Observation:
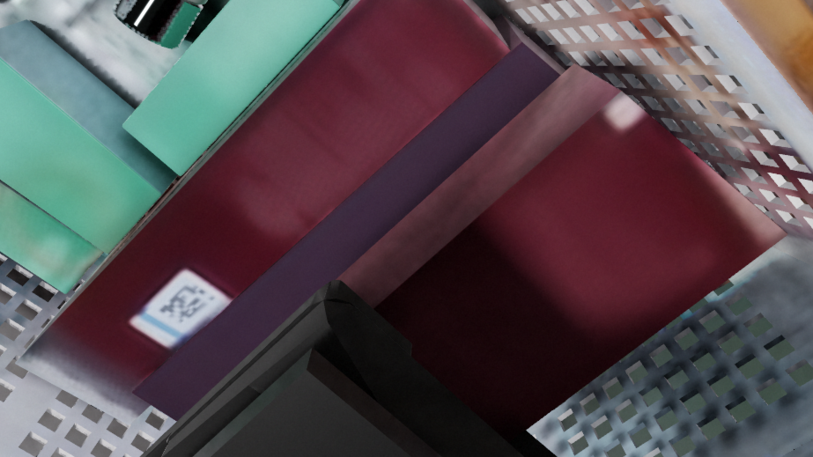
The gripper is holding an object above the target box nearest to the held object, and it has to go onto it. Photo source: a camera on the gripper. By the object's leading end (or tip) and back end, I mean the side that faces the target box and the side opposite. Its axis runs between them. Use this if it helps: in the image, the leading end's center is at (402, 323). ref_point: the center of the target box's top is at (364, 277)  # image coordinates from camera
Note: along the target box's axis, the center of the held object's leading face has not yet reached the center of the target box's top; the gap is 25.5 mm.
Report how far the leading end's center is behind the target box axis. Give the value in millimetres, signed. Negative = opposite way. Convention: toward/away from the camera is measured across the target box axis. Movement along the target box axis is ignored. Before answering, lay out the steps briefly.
Leading end at (402, 323), target box at (364, 277)
Gap along the axis ≈ 25.5 mm
Pushed straight on, it lands at (403, 284)
Its miss has a component of 3.9 px away from the viewer
Scale that way ≈ 2.22 px/mm
Offset = 3.9 / 2.22 = 1.8 mm
Final answer: 1.8
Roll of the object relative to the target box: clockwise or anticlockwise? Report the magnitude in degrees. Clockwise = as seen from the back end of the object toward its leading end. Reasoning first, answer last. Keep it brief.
Across its leading end, its midline runs from (345, 270) to (456, 372)
Matched to the target box, that would run from (345, 270) to (455, 373)
So it's rolled about 1° anticlockwise
Final answer: anticlockwise, 1°
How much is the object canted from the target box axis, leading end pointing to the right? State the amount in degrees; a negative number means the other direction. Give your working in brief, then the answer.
Leading end at (402, 323)
10 mm back along its center line: (401, 337)
If it were straight, that would be at (402, 340)
The difference has a component of 1.3 px to the left
At about 2.97 px/mm, that's 1.3 / 2.97 = 0.4 mm
Its back end leans asin(0.4 / 10) = 2° that way, so its leading end points to the right
Final answer: 2
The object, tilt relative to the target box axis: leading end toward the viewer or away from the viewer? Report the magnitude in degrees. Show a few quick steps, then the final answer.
If it were straight, the object would be seen about 36° from end-on
It's seen about 29° from end-on
Its back end leans 36 - 29 = 7° toward the viewer, so its leading end points away from the viewer
Final answer: away, 7°
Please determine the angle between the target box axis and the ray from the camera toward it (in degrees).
32°
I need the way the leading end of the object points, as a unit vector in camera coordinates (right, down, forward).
[0.00, -0.32, 0.95]
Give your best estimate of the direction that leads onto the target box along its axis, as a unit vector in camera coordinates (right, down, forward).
[-0.03, -0.43, 0.90]
